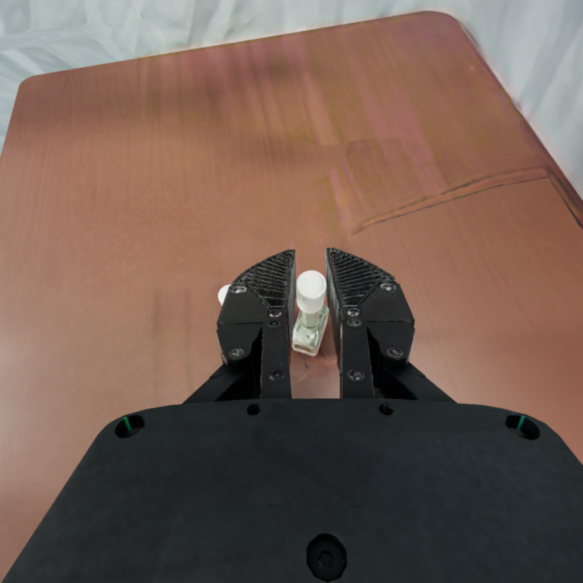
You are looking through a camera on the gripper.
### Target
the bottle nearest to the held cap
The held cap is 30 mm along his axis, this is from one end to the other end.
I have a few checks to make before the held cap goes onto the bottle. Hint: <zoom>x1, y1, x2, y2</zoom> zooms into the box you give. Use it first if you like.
<zoom>260, 260, 360, 360</zoom>
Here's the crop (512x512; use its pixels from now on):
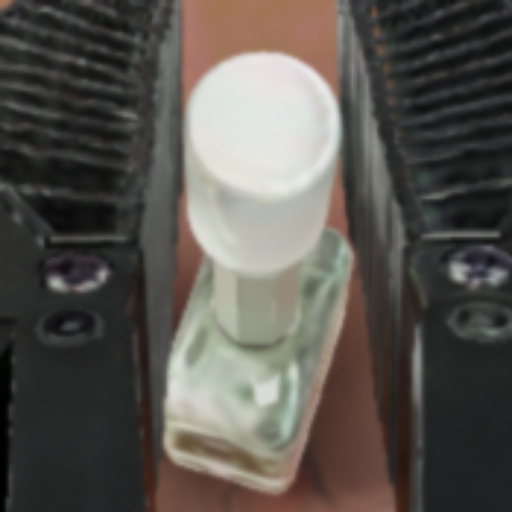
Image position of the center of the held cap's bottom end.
(257, 205)
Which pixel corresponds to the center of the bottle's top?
(257, 236)
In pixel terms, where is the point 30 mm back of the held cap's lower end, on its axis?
(262, 122)
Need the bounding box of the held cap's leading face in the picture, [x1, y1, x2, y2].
[187, 139, 326, 273]
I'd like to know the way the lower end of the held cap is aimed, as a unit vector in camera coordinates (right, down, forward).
[0.04, 0.30, 0.95]
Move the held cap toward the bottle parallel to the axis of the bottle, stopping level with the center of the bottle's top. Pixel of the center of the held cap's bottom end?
(256, 277)
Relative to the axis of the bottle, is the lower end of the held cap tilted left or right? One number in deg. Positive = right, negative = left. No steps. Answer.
-1
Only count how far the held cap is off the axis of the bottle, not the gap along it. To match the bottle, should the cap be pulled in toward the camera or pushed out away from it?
Pushed out
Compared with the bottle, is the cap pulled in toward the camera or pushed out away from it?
Pulled in
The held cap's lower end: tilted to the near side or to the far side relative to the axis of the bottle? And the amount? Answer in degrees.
Far side, 7 degrees
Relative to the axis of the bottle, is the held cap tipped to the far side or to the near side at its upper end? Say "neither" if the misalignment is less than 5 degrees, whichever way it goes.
Near side
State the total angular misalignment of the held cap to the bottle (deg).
7 degrees
